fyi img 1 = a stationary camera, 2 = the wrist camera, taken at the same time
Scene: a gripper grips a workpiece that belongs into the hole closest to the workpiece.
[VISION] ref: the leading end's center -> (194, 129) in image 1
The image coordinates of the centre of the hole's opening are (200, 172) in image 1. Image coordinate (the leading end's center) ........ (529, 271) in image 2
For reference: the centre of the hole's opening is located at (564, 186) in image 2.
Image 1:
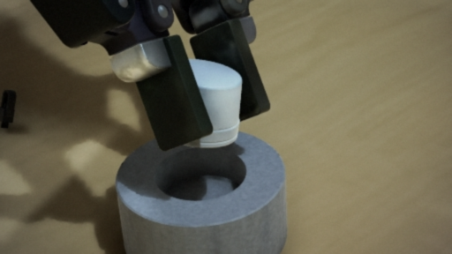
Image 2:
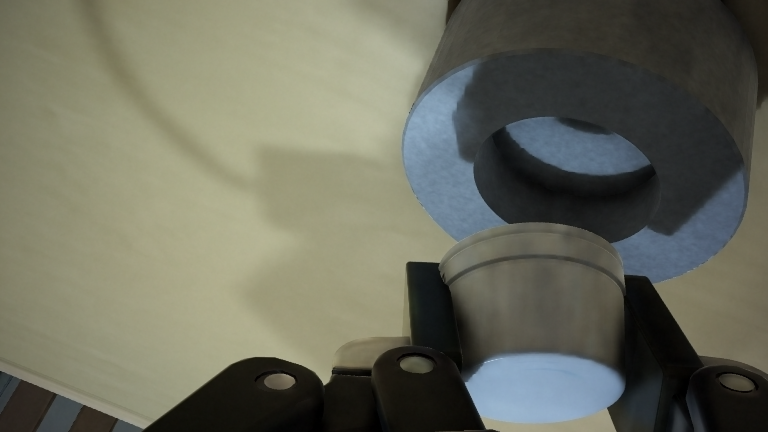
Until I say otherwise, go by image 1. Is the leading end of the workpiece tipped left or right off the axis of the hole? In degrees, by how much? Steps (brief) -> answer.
Leading end at (194, 129)
20 mm back along its center line: (201, 80)
If it were straight, that would be at (189, 83)
The difference has a component of 12.3 px right
At about 2.73 px/mm, that's 12.3 / 2.73 = 4.5 mm
Its tail end leans asin(4.5 / 20) = 13° that way, so its leading end points left
=> 13° left
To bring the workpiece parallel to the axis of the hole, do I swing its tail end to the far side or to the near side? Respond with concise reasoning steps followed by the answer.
If it were straight, the workpiece would be seen about 57° from end-on
It's seen about 67° from end-on
Its tail end leans 67 - 57 = 10° to the far side, so its leading end points to the near side
=> near side
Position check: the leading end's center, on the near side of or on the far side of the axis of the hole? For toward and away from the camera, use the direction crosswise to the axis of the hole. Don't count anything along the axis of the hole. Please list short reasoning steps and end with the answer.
Image 1: leading end at (194, 129), hole at (200, 172)
Image 2: leading end at (529, 271), hole at (564, 186)
Let g be the gap along the axis, d the offset away from image 1's camera, and s the offset to the right in image 1
s ≈ -0.9 mm
In image 1 it looks 16.3 mm out along the axis: 0.82 g + 0.57 d = 16.3
In image 2 it looks 16.4 mm out along the axis: 0.74 g - 0.41 d + 0.52 s = 16.4
Solving: g = 21.5 mm, d = -2.3 mm
=> near side
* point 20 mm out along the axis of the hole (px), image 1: (196, 129)
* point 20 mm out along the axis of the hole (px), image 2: (543, 266)
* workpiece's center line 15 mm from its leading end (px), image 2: (533, 347)
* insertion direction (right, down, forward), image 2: [0.30, -0.74, 0.60]
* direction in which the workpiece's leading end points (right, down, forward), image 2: [0.04, -0.83, 0.56]
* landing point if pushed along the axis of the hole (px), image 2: (552, 185)
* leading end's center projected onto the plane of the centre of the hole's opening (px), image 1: (198, 176)
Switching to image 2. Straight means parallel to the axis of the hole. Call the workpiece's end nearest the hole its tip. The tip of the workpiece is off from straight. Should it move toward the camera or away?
away
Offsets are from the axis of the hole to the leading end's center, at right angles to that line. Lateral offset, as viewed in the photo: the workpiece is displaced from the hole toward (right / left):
Left
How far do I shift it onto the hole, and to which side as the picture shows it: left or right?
2.3 mm to the right
